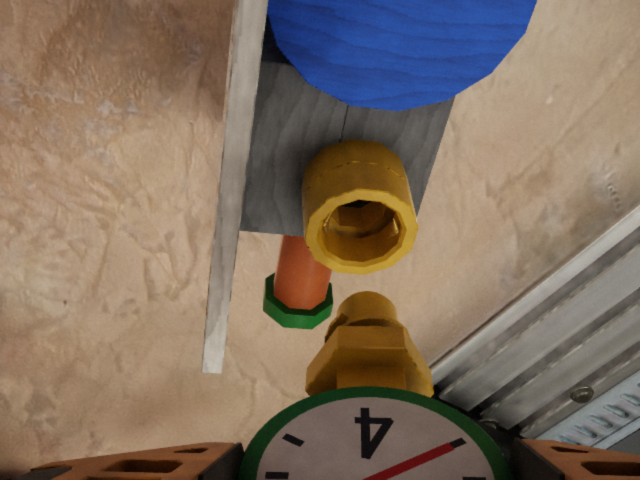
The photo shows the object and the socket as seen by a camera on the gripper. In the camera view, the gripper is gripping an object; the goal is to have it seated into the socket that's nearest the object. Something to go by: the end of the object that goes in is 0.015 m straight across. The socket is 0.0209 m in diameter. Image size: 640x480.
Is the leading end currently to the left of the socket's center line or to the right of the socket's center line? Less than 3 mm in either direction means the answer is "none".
none
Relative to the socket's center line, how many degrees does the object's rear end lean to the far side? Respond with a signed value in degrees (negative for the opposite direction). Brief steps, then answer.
If it were straight, the object would be seen about 47° from end-on
It's seen about 36° from end-on
Its rear end leans 47 - 36 = 11° to the near side, so its leading end points to the far side
So: -11
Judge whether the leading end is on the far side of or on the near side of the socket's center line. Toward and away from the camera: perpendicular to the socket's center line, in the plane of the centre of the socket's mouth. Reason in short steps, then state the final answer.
Leading end at (366,312), socket at (361,234)
Gap along the axis ≈ 20.9 mm
Pushed straight in, it lands at (359,255)
Its miss has a component of 20.6 px to the far side
Scale that way ≈ 2.82 px/mm
Offset = 20.6 / 2.82 = 7.3 mm
So: Far side
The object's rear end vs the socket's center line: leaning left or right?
Left
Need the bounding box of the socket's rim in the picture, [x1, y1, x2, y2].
[319, 201, 403, 265]
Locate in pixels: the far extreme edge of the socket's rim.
(365,265)
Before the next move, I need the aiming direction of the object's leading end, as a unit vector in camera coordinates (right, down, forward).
[0.03, -0.50, 0.87]
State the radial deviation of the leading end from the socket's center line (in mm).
7.4 mm
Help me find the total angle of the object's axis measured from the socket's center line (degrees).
12 degrees
